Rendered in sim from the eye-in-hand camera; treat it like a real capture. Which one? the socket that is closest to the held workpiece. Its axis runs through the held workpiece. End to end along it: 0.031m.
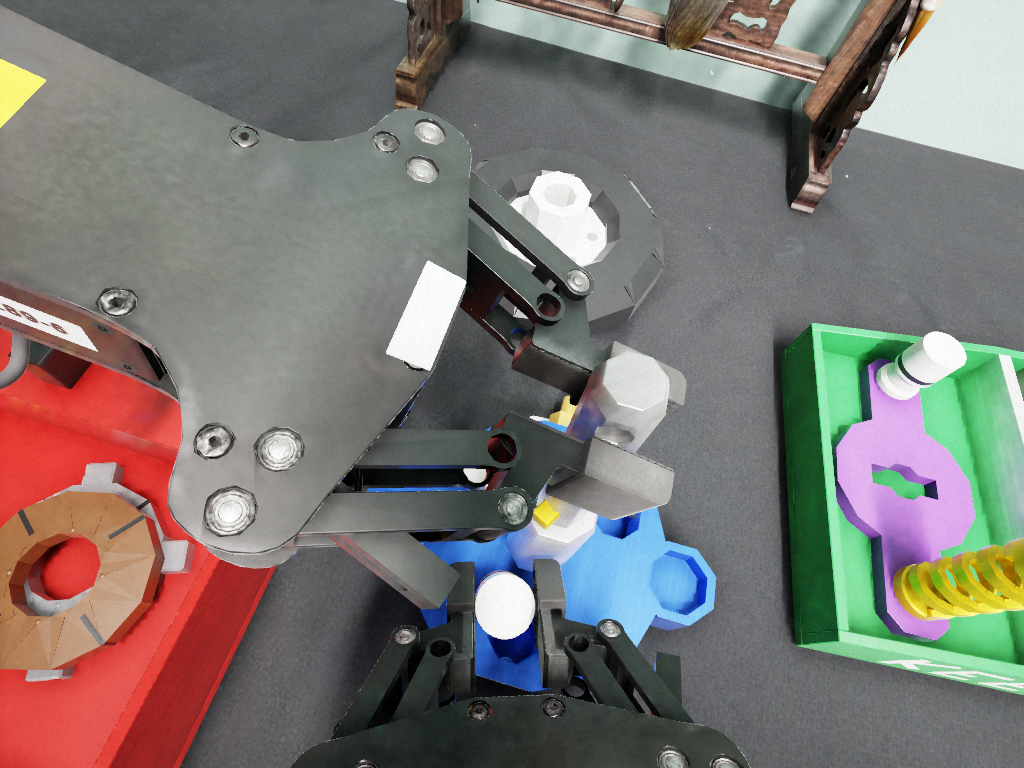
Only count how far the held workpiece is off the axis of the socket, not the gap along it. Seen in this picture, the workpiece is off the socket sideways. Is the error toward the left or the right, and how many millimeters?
Toward the left, 5.8 mm
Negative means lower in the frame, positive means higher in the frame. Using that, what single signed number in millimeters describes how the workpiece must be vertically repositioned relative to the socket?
-10.7 mm
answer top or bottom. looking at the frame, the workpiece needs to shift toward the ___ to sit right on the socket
bottom
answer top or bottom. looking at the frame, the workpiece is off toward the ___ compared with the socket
top
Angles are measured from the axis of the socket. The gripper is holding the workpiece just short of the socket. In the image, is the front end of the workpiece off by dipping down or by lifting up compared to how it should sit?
up
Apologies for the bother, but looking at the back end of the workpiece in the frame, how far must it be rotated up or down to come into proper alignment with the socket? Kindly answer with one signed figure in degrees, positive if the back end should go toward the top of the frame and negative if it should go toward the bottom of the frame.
+11.1°
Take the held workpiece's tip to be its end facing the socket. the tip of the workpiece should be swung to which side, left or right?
left
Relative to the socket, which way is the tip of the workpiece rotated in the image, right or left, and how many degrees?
Right, 1.5 degrees
